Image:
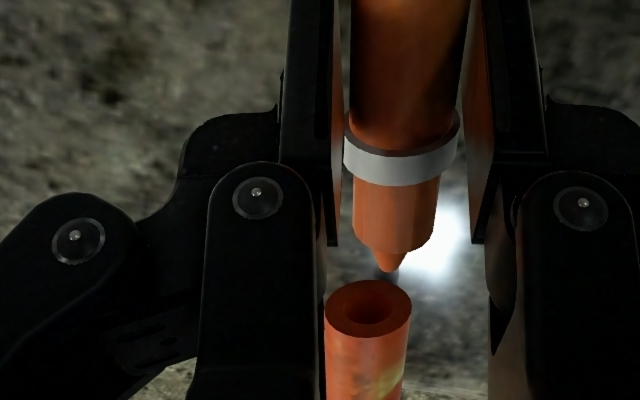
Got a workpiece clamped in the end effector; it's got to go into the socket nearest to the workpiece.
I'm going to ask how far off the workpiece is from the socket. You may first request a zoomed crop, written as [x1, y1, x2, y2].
[270, 90, 580, 400]
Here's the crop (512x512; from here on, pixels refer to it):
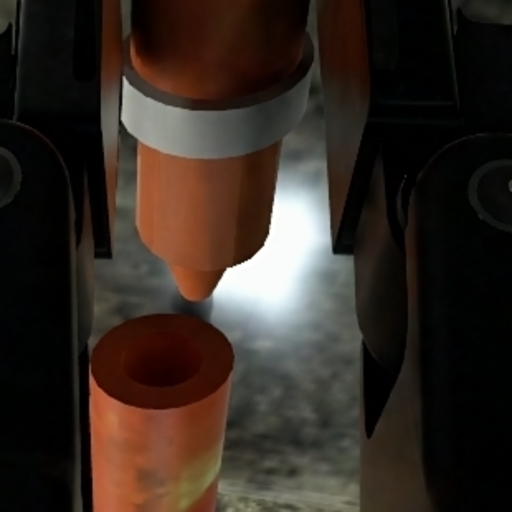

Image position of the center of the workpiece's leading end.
[197, 289]

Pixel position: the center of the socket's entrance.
[162, 359]

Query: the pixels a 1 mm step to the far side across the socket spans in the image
5.3

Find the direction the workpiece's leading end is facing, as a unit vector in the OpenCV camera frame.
[0.02, 0.73, 0.68]

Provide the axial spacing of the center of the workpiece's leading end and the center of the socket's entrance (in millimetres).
15.2

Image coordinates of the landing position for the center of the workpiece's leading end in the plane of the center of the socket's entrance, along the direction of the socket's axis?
[190, 378]

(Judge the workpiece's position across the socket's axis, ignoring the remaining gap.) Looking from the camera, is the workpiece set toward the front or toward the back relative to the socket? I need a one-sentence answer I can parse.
It is set toward the front.

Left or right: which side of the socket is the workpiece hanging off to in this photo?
right

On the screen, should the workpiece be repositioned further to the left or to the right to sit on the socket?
It should be repositioned further to the left.

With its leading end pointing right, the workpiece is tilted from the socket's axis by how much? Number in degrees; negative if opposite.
0

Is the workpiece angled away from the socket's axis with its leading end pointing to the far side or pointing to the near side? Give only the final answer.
Far side

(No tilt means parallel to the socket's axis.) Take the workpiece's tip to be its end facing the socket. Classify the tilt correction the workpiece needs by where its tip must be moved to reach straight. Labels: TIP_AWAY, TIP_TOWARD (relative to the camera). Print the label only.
TIP_TOWARD

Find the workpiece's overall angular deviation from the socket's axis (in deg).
8
